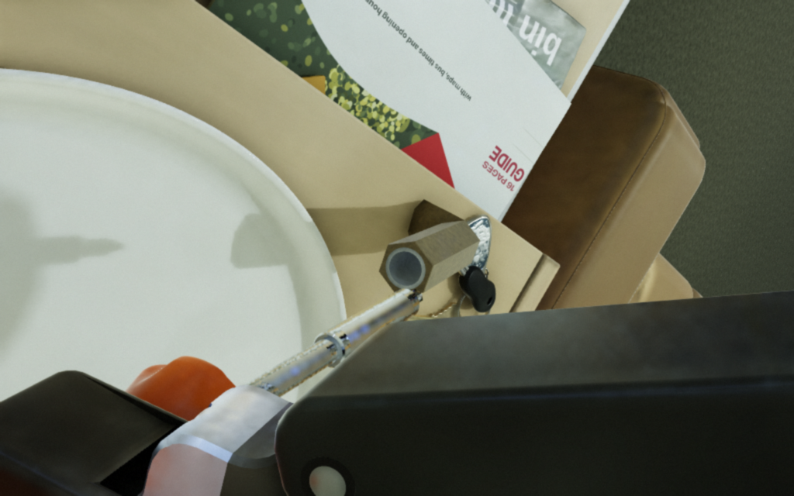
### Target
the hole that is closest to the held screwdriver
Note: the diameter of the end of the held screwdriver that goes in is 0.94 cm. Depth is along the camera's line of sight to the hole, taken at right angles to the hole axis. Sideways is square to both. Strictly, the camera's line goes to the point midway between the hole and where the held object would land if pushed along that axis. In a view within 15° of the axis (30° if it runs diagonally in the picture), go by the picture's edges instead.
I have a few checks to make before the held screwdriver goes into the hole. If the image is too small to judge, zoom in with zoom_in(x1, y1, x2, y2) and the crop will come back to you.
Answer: zoom_in(330, 140, 560, 370)
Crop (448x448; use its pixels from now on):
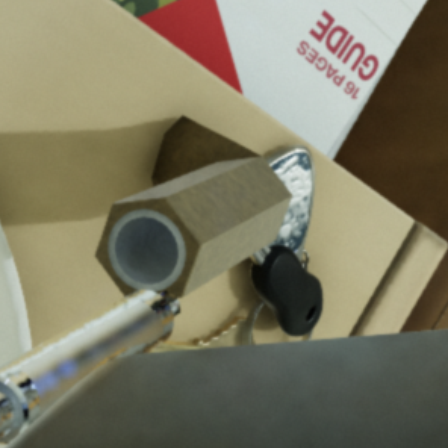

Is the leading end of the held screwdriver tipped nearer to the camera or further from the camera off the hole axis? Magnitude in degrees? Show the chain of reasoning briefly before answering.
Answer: Leading end at [176, 300]
50 mm back along its center line: [25, 392]
If it were straight, that would be at [38, 385]
The difference has a component of 15.1 px further from the camera
At about 6.4 px/mm, that's 15.1 / 6.4 = 2.4 mm
Its tail end leans asin(2.4 / 50) = 3° that way, so its leading end points nearer to the camera
Answer: Nearer, 3°

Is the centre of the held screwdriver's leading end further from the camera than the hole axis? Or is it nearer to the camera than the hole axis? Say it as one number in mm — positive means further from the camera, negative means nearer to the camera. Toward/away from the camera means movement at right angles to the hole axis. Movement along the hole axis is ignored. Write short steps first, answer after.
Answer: Leading end at [176, 300], hole at [146, 250]
Gap along the axis ≈ 27.4 mm
Pushed straight in, it lands at [230, 267]
Its miss has a component of 65.5 px nearer to the camera
Scale that way ≈ 4.9 px/mm
Offset = 65.5 / 4.9 = 13.4 mm
Answer: -13.4

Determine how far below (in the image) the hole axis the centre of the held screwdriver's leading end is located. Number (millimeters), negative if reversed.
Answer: 10.2
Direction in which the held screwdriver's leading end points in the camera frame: [0.43, -0.19, 0.88]
